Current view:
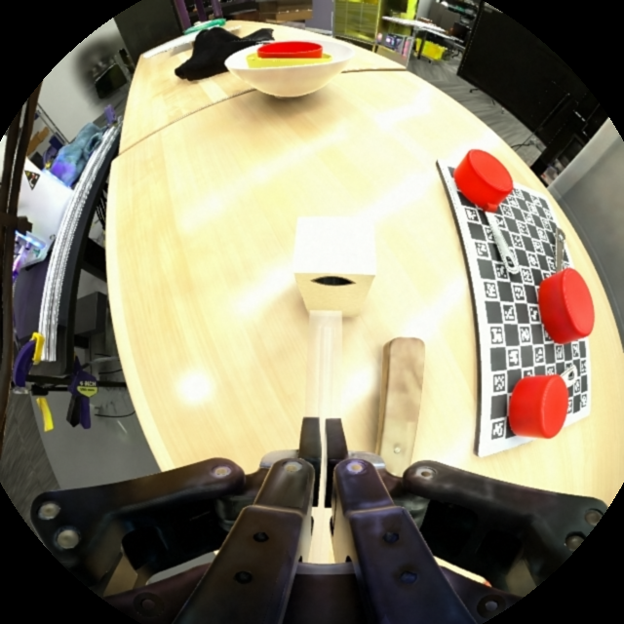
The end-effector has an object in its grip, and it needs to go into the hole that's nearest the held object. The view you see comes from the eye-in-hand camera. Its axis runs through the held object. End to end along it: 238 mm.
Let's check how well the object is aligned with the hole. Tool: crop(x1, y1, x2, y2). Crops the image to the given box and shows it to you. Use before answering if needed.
crop(210, 240, 430, 460)
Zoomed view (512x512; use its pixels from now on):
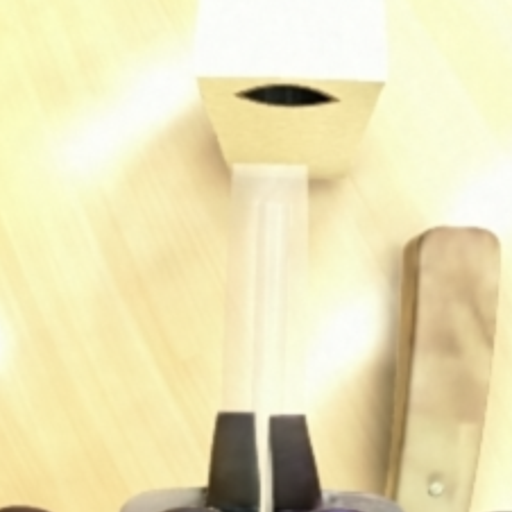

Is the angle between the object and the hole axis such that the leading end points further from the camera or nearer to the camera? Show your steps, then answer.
If it were straight, the object would be seen about 75° from end-on
It's seen about 89° from end-on
Its tail end leans 89 - 75 = 14° further from the camera, so its leading end points nearer to the camera
Final answer: Nearer

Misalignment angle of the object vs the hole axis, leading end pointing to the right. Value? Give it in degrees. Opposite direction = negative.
-1

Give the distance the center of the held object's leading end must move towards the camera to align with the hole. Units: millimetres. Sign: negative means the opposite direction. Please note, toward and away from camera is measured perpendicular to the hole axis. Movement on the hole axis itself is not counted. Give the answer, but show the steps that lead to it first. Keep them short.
Leading end at (269, 164), hole at (287, 96)
Gap along the axis ≈ 15.5 mm
Pushed straight in, it lands at (272, 85)
Its miss has a component of 10.1 px nearer to the camera
Scale that way ≈ 1.98 px/mm
Offset = 10.1 / 1.98 = 5.1 mm
Final answer: -5.1
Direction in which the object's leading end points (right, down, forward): [0.02, -1.00, 0.01]
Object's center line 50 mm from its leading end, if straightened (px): (256, 443)
